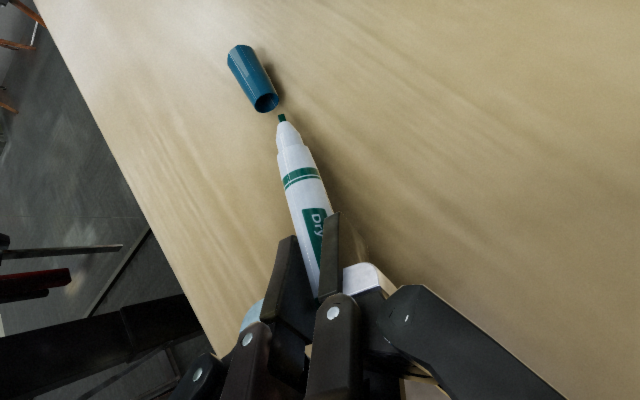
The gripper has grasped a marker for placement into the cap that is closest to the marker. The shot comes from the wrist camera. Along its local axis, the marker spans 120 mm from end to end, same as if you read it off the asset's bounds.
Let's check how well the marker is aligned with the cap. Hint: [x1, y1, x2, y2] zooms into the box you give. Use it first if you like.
[230, 60, 340, 170]
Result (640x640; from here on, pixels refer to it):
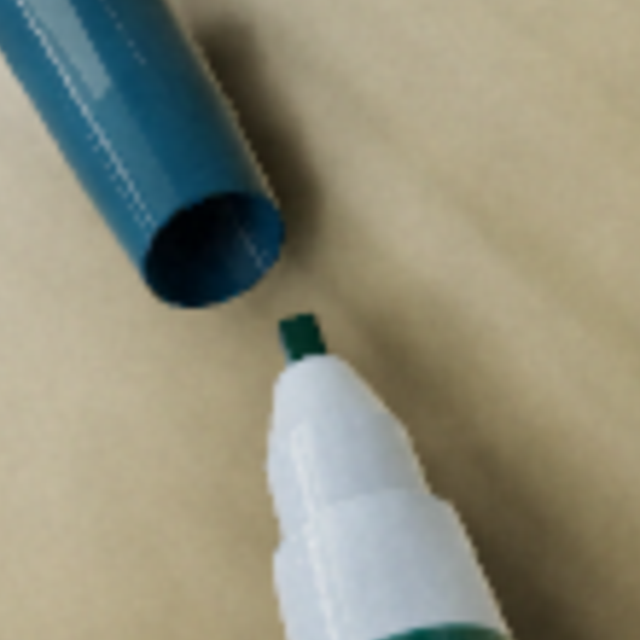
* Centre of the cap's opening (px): (214, 251)
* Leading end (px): (292, 317)
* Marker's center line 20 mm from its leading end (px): (352, 508)
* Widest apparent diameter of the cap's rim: 145 px
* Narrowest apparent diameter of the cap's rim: 101 px
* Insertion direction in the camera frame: [-0.46, -0.82, 0.34]
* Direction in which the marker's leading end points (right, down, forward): [-0.30, -0.88, 0.36]
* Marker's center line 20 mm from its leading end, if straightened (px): (393, 493)
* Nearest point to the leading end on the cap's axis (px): (269, 347)
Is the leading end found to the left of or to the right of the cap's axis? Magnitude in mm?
Right, 3.0 mm
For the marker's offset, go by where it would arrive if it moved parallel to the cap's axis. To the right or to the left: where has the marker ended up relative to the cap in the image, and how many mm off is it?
To the right, 3.0 mm
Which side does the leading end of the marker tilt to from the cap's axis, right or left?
Right
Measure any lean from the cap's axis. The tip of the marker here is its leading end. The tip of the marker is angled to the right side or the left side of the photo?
It is angled to the right side.
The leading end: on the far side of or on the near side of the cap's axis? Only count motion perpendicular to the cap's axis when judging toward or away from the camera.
Near side
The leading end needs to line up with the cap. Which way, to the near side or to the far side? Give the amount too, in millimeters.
Far side, 1.9 mm
